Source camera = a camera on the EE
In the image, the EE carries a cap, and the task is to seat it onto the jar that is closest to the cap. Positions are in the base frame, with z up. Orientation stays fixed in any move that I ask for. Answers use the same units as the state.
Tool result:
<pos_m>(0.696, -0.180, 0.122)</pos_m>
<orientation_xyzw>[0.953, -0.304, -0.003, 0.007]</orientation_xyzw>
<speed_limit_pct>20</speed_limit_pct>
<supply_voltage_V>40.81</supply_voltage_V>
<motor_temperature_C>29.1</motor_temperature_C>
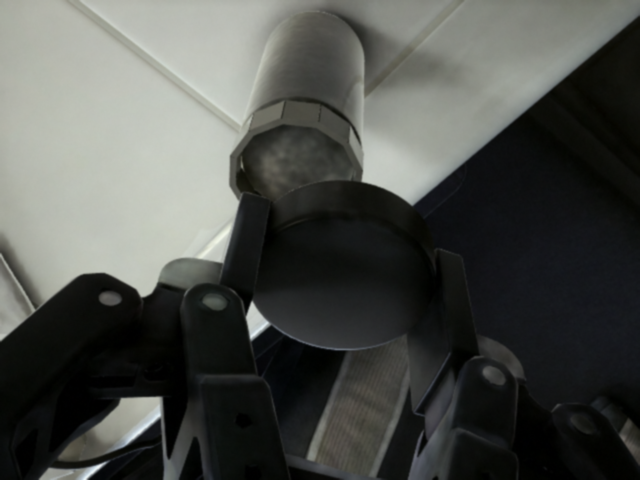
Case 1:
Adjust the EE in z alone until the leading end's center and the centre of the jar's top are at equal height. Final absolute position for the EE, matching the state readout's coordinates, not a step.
(0.696, -0.180, 0.086)

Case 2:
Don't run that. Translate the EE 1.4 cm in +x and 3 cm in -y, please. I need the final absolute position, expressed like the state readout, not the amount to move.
(0.710, -0.210, 0.122)
